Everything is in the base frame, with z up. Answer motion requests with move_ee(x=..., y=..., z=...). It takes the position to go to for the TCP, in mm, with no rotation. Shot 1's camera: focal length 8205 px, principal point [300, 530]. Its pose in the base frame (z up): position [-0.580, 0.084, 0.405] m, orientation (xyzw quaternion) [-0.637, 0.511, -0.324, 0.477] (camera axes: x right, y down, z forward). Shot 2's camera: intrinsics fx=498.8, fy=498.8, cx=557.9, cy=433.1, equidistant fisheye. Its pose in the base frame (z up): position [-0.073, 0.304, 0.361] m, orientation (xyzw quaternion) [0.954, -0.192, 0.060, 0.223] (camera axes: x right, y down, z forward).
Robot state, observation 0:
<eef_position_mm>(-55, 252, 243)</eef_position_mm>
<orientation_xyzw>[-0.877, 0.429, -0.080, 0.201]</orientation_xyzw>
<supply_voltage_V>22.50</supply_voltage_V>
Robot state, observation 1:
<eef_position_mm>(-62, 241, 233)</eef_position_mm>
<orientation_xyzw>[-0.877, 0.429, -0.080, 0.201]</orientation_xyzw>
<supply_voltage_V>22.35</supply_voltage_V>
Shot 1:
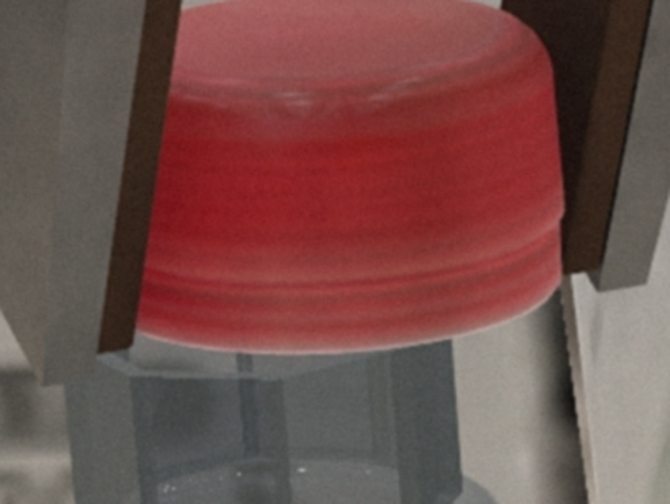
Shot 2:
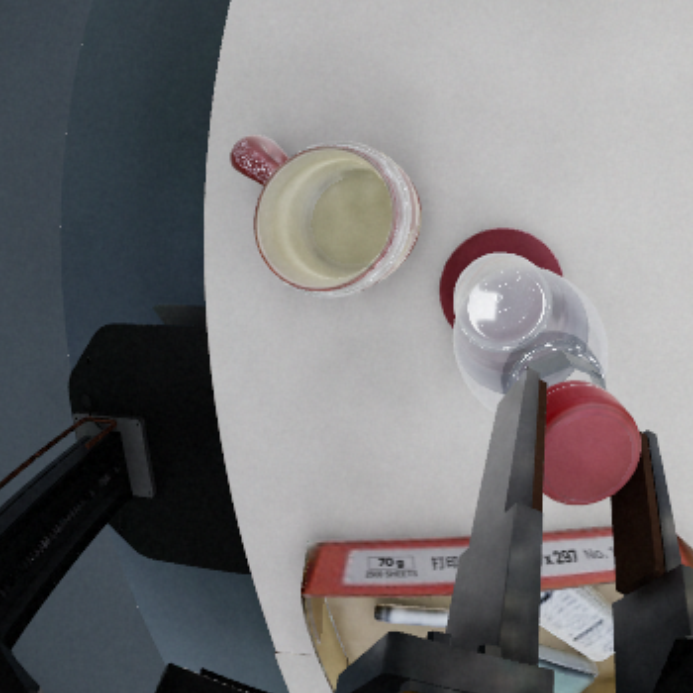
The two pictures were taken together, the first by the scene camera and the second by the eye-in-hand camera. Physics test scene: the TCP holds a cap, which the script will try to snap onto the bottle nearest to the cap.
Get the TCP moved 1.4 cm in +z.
move_ee(x=-62, y=241, z=247)
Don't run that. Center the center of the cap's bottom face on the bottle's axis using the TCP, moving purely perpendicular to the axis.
move_ee(x=-60, y=247, z=233)
